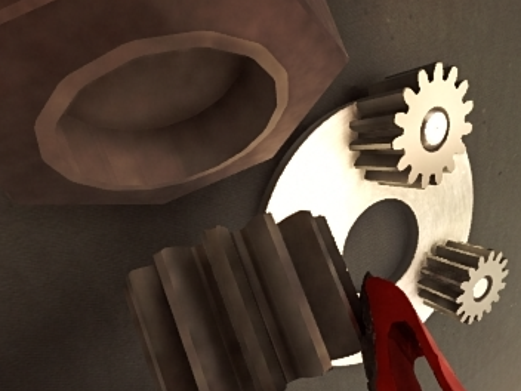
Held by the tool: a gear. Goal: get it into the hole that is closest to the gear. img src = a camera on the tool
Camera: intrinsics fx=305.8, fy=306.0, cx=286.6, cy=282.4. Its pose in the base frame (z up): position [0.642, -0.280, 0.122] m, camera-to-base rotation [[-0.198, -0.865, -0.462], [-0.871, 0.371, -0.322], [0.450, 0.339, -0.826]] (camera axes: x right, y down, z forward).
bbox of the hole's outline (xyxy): [56, 47, 276, 185]
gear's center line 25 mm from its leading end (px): (273, 370)
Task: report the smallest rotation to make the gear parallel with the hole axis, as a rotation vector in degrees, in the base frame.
[2, -7, 3]
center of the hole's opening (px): (180, 135)
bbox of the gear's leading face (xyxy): [122, 207, 323, 294]
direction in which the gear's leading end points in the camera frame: [-0.36, -0.93, 0.11]
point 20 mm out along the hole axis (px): (217, 224)
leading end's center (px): (231, 257)
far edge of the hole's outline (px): (196, 174)
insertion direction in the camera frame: [-0.38, -0.92, -0.03]
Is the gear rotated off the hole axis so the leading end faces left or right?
right
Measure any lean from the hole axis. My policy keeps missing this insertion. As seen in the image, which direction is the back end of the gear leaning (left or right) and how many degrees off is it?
Left, 2 degrees
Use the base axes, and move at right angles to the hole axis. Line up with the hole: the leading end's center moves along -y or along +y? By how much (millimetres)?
0.0 mm
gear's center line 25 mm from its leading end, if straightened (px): (276, 366)
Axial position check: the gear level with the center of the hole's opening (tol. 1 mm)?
no
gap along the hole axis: 27.5 mm
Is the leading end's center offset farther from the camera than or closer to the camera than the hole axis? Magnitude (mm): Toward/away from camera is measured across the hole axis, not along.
closer, 0.1 mm
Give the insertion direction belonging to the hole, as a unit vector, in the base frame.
[0.89, 0.00, -0.46]
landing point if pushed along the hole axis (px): (180, 135)
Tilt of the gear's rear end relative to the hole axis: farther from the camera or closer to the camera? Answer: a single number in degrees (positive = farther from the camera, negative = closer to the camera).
-8
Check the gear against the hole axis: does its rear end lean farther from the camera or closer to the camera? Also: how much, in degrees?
closer, 8°
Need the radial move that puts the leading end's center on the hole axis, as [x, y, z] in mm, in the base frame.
[0.0, 0.0, -0.1]
